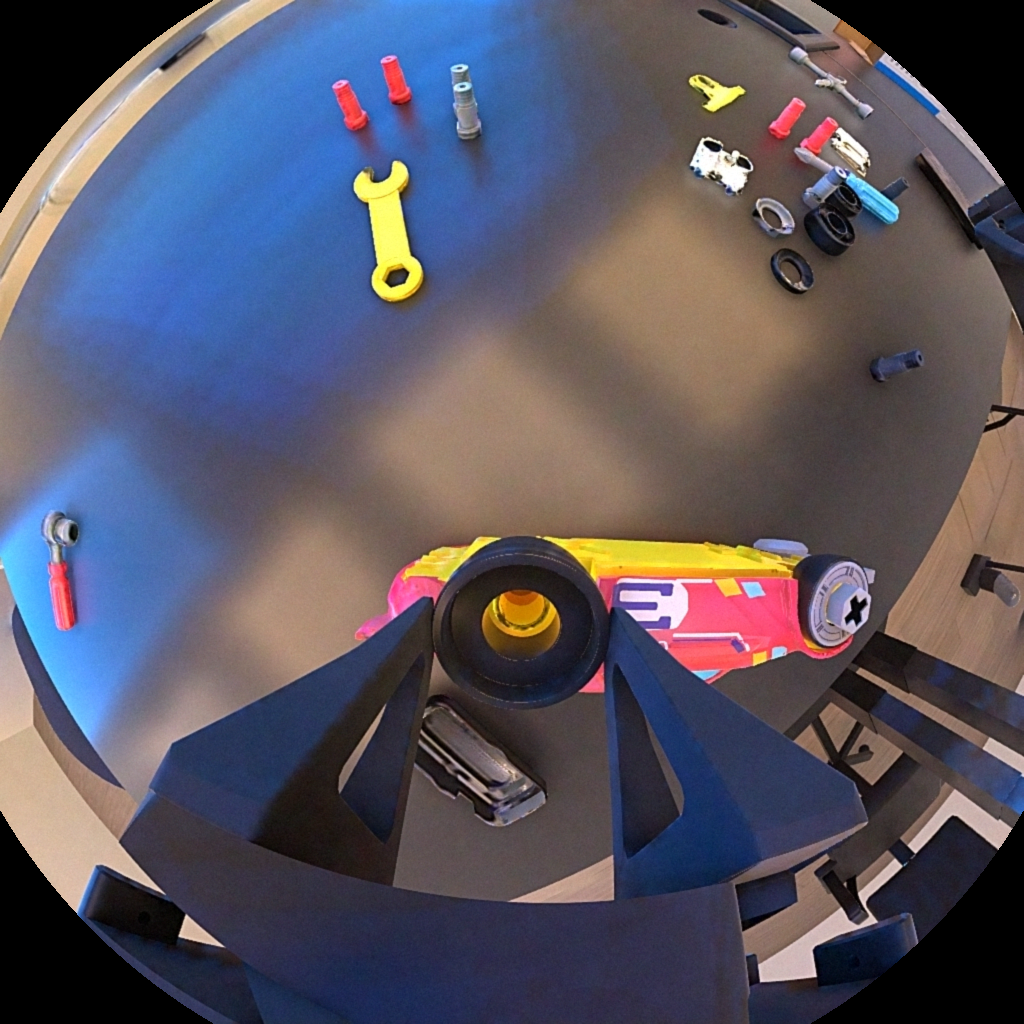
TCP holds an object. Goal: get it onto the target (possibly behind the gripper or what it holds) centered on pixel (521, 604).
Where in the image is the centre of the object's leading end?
[522, 605]
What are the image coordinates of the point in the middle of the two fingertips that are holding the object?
[521, 620]
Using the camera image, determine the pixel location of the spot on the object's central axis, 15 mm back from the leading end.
[520, 625]
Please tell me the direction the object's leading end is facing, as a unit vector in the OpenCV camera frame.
[0.05, -0.16, 0.99]
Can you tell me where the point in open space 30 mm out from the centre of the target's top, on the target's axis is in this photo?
[522, 634]
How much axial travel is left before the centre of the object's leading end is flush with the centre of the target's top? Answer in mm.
16.7 mm
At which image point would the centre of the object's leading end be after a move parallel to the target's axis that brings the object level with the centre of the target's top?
[521, 591]
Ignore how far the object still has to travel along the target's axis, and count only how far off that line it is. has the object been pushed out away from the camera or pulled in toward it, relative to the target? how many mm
pulled in toward the camera, 4.7 mm
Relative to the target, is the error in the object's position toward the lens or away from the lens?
Toward the lens
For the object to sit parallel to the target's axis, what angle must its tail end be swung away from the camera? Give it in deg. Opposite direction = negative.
-6
